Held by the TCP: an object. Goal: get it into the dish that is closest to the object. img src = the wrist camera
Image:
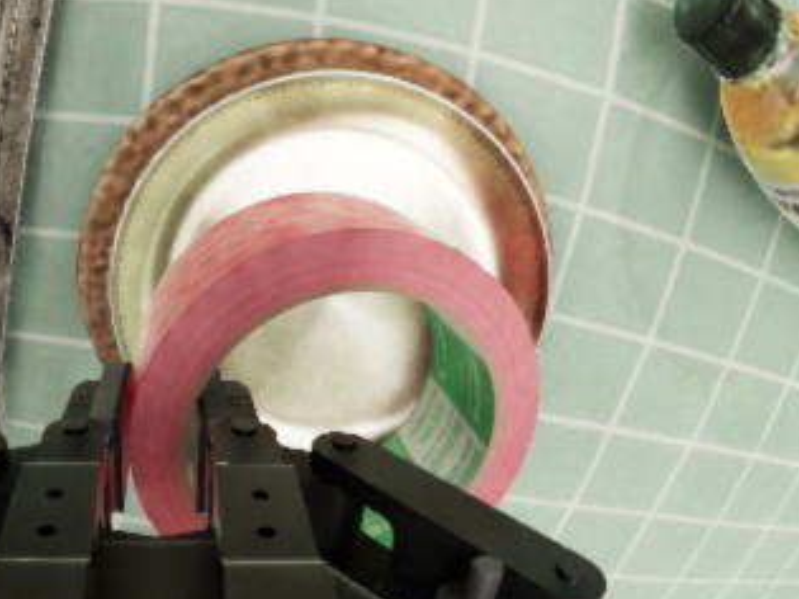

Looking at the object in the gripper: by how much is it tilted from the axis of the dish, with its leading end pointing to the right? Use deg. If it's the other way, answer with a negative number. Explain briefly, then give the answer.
Leading end at (311, 366)
30 mm back along its center line: (336, 419)
If it were straight, that would be at (318, 421)
The difference has a component of 17.9 px to the right
At about 4.0 px/mm, that's 17.9 / 4.0 = 4.5 mm
Its back end leans asin(4.5 / 30) = 9° that way, so its leading end points to the left
Answer: -9
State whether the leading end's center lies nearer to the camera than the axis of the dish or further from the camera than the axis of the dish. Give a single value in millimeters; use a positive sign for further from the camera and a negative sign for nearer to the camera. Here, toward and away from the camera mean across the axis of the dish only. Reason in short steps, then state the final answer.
Leading end at (311, 366), dish at (338, 309)
Gap along the axis ≈ 10.6 mm
Pushed straight in, it lands at (309, 350)
Its miss has a component of 35.0 px further from the camera
Scale that way ≈ 3.04 px/mm
Offset = 35.0 / 3.04 = 11.5 mm
Answer: 11.5
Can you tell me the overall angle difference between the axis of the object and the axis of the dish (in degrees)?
9
